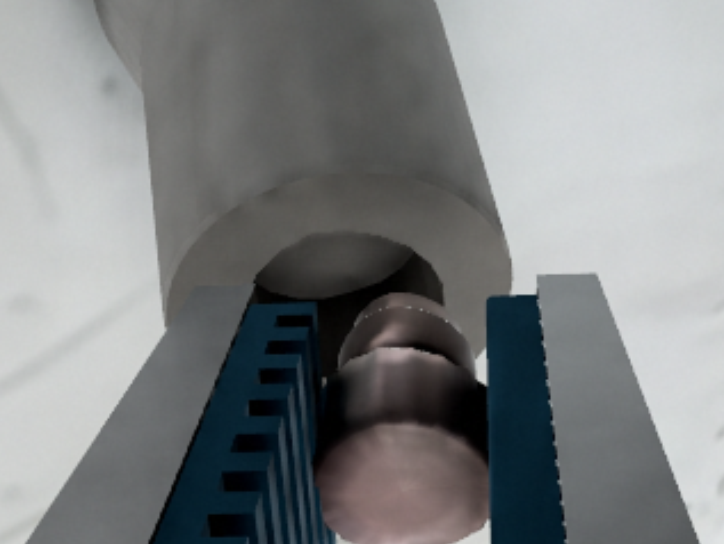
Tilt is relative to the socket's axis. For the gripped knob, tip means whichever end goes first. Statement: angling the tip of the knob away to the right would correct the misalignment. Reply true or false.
false
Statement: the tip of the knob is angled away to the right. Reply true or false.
true
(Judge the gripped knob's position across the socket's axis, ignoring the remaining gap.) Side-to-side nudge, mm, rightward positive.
-4 mm
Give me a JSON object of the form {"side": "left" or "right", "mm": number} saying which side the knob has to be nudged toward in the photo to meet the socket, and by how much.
{"side": "left", "mm": 4}
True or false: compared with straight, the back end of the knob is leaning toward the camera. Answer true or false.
true
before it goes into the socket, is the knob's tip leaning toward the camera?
no
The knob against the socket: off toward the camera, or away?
toward the camera
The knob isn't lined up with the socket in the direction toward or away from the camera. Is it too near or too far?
Too near
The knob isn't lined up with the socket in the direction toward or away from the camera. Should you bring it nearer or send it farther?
Farther
